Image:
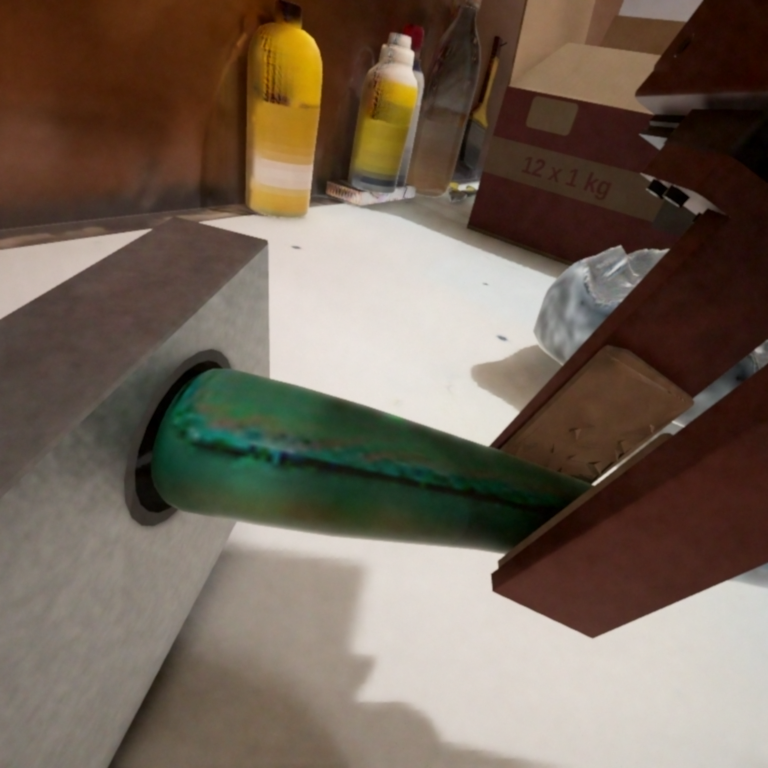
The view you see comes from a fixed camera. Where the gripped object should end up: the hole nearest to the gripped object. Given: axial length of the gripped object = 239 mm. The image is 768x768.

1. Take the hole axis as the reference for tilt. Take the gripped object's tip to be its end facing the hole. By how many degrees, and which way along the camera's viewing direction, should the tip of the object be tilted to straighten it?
2° away from the camera
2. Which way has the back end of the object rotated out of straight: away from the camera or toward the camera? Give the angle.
Away from the camera, 2°
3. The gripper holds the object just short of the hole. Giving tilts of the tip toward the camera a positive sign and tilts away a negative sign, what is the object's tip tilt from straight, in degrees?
+2°
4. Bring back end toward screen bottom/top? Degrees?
Toward screen bottom, 3°
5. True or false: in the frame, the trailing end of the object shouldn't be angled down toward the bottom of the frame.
False
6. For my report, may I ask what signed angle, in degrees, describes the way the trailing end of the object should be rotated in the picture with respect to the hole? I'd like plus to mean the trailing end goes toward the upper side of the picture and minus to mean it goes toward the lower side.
-3°
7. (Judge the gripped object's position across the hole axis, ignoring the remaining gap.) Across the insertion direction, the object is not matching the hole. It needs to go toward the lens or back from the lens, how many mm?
Back from the lens, 2.8 mm.
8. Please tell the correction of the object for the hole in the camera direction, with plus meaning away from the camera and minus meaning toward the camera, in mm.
+2.8 mm
